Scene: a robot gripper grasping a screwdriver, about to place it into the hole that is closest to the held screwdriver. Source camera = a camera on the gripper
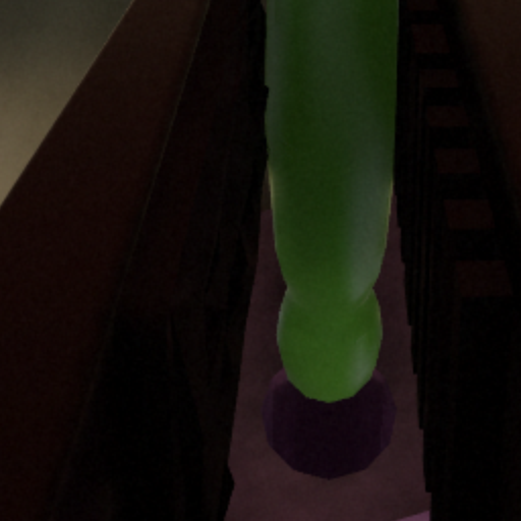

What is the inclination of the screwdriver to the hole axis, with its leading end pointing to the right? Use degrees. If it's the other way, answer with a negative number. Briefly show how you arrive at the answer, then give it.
Leading end at [329, 362]
30 mm back along its center line: [332, 133]
If it were straight, that would be at [337, 135]
The difference has a component of 5.2 px to the left
At about 12.03 px/mm, that's 5.2 / 12.03 = 0.4 mm
Its tail end leans asin(0.4 / 30) = 1° that way, so its leading end points to the right
So: 1

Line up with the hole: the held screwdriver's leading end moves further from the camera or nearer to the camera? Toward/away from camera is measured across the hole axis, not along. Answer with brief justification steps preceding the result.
Leading end at [329, 362], hole at [329, 409]
Gap along the axis ≈ 0.3 mm
Pushed straight in, it lands at [329, 365]
Its miss has a component of 44.5 px further from the camera
Scale that way ≈ 9.72 px/mm
Offset = 44.5 / 9.72 = 4.6 mm
So: Nearer

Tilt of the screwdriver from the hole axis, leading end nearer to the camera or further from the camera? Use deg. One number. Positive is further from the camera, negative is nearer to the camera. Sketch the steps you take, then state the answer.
If it were straight, the screwdriver would be seen about 34° from end-on
It's seen about 35° from end-on
Its tail end leans 35 - 34 = 1° further from the camera, so its leading end points nearer to the camera
So: -1

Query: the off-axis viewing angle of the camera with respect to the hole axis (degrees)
32 degrees

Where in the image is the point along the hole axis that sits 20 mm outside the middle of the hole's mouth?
[334, 265]

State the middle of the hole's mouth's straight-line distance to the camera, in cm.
9.9 cm

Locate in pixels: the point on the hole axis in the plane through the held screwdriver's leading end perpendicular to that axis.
[329, 407]

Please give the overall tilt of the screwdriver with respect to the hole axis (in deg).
1 degree

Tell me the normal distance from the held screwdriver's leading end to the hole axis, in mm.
4.6 mm
